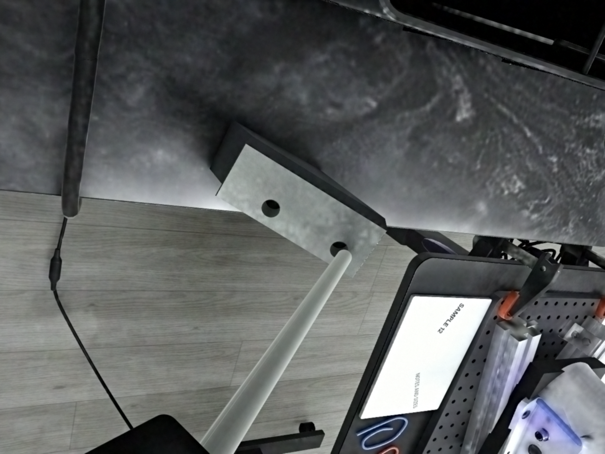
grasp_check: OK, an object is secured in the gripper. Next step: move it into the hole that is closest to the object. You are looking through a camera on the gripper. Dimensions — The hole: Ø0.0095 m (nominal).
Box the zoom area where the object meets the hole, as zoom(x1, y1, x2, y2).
zoom(300, 210, 400, 310)
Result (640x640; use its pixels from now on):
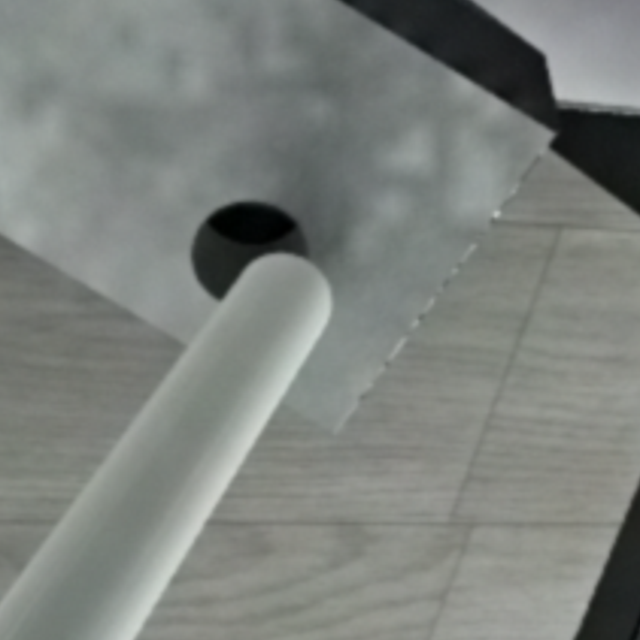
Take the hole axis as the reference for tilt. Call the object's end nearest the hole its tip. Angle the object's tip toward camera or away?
toward
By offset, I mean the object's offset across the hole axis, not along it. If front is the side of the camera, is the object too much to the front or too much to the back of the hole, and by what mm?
Too much to the back, 1.8 mm.
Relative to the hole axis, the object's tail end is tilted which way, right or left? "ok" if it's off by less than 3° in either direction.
Left
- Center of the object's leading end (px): (283, 299)
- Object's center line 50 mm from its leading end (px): (136, 518)
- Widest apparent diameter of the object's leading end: 98 px
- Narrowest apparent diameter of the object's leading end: 91 px
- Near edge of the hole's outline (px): (251, 201)
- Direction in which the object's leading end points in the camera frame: [0.27, -0.23, 0.94]
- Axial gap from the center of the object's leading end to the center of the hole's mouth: 4.7 mm
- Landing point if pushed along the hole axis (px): (283, 276)
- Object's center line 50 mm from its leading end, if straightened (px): (277, 605)
